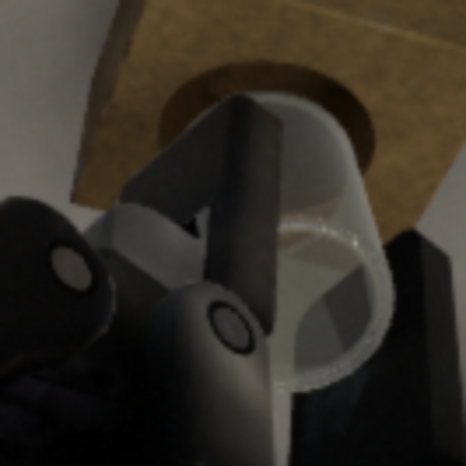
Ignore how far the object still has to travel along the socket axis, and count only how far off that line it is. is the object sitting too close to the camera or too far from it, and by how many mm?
too far from the camera, 2 mm
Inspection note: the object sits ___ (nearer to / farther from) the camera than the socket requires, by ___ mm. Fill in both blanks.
Farther from, 2 mm
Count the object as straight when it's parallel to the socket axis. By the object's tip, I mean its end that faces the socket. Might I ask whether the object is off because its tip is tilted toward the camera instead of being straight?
No
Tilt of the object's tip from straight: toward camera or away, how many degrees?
Away, 20.7°
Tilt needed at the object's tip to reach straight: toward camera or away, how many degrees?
Toward, 20.7°
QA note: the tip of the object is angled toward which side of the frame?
Left
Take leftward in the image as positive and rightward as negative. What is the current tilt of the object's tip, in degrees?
8.2°
